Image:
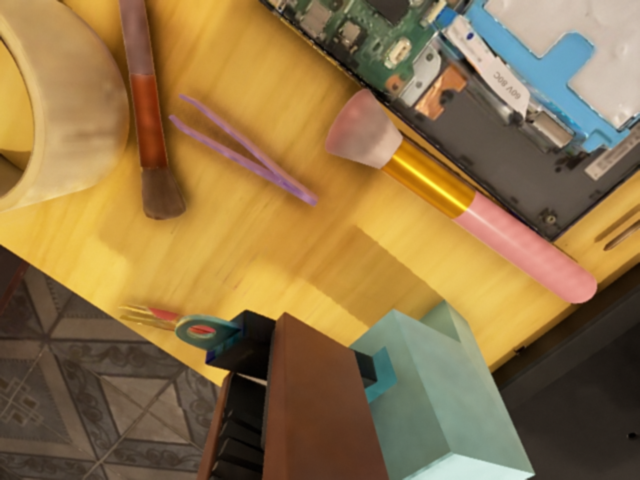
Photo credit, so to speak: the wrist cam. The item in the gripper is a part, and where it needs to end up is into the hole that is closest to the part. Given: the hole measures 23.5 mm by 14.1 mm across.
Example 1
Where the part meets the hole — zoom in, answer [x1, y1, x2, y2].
[150, 180, 450, 480]
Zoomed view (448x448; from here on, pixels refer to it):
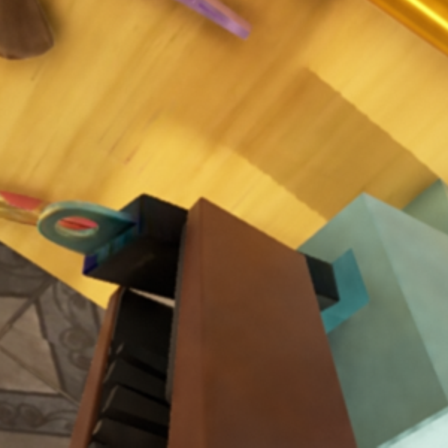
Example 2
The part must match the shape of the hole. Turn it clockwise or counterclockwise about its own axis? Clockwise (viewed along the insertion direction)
counterclockwise
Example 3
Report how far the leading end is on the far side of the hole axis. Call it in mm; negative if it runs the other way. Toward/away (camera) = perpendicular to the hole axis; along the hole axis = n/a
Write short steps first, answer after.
Leading end at (310, 298), hole at (325, 300)
Gap along the axis ≈ 0.4 mm
Pushed straight in, it lands at (311, 299)
Its miss has a component of 13.1 px away from the camera
Scale that way ≈ 2.95 px/mm
Offset = 13.1 / 2.95 = 4.4 mm
Final answer: 4.4
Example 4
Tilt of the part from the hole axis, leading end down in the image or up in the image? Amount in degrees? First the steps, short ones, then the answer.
Leading end at (310, 298)
50 mm back along its center line: (130, 238)
If it were straight, that would be at (128, 235)
The difference has a component of 1.9 px down in the image
At about 5.41 px/mm, that's 1.9 / 5.41 = 0.4 mm
Its rear end leans asin(0.4 / 50) = 0° that way
Final answer: 0°
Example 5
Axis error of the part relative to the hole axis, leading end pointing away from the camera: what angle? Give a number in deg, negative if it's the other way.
2
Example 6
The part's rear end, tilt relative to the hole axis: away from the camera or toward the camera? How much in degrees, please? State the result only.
2° toward
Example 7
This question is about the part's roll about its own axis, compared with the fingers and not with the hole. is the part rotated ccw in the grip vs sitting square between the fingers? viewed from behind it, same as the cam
no
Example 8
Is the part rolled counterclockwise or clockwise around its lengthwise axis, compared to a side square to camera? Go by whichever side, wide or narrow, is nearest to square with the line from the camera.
counterclockwise
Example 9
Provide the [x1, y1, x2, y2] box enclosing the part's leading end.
[282, 264, 342, 332]
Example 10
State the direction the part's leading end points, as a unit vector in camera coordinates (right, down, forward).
[0.75, 0.43, 0.50]
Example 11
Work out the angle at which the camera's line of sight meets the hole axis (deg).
46
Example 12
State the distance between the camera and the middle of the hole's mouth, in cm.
13.6 cm
